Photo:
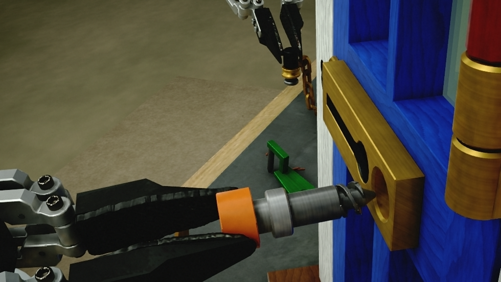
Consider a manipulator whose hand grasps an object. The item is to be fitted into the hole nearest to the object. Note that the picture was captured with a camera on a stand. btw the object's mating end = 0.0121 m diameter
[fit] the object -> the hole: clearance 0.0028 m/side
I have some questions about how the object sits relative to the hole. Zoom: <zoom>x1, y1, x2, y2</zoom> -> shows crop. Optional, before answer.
<zoom>260, 102, 440, 282</zoom>
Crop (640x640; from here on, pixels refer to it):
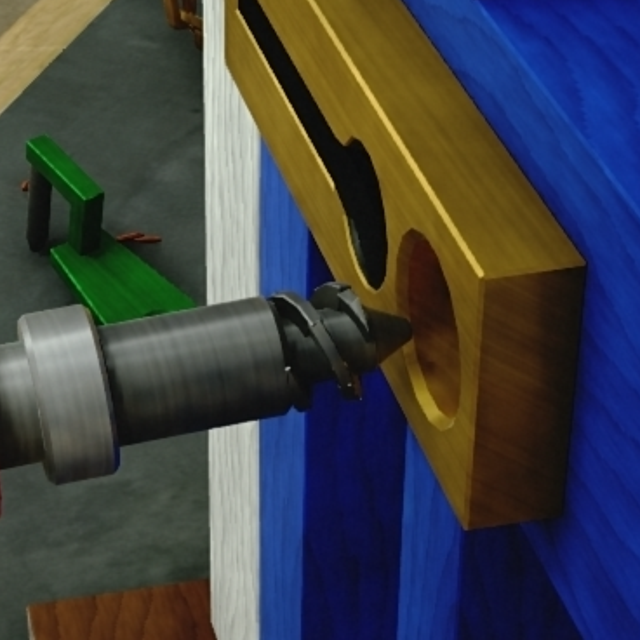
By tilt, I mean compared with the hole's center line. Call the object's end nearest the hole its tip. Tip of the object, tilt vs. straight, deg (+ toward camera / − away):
2°
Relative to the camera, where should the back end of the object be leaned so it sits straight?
Toward the camera
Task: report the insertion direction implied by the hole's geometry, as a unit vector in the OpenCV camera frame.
[0.99, -0.13, 0.08]
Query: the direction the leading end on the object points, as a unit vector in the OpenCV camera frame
[0.98, -0.18, 0.05]
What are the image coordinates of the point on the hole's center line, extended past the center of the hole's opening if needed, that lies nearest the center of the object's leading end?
(421, 329)
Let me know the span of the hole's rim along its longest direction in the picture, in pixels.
183 px
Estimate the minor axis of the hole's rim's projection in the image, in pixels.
52 px
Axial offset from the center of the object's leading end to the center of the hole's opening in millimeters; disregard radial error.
0.9 mm
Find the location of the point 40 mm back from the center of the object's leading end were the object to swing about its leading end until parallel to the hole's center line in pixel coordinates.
(12, 384)
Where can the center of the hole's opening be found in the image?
(430, 328)
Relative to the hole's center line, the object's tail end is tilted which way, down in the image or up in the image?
down
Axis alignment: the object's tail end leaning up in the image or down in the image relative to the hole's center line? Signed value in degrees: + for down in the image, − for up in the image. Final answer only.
3
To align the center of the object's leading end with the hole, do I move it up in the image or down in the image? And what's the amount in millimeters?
down, 0.3 mm
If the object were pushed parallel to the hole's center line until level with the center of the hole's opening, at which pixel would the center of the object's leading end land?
(419, 327)
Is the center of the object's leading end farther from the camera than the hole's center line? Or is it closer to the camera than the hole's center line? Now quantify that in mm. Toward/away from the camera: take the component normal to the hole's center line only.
farther, 3.9 mm
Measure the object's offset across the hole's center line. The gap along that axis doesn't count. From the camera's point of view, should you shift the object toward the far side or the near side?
The near side
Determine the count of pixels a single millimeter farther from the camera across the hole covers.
2.9
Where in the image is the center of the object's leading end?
(410, 328)
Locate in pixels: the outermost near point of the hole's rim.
(457, 324)
